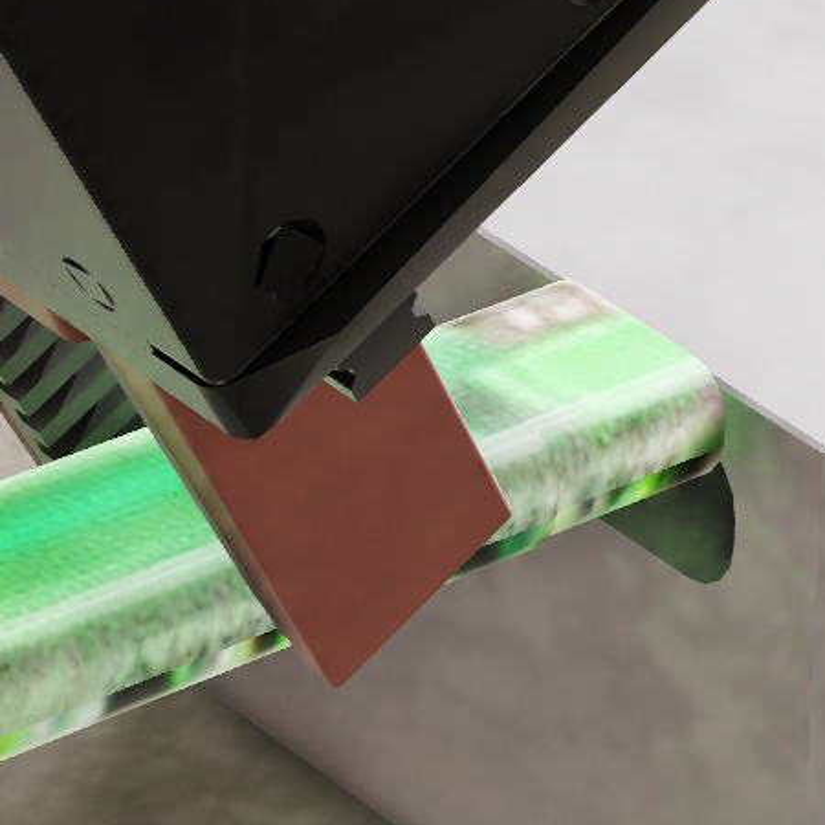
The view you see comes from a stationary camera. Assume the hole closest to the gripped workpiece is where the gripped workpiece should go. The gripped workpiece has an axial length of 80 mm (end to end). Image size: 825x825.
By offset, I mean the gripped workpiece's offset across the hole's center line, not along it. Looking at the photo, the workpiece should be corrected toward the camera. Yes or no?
No

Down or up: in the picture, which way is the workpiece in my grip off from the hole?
up

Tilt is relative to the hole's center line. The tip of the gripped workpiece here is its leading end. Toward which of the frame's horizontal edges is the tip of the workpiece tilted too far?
Toward the bottom edge

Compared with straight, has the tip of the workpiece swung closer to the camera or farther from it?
farther

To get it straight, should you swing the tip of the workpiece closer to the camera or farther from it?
closer
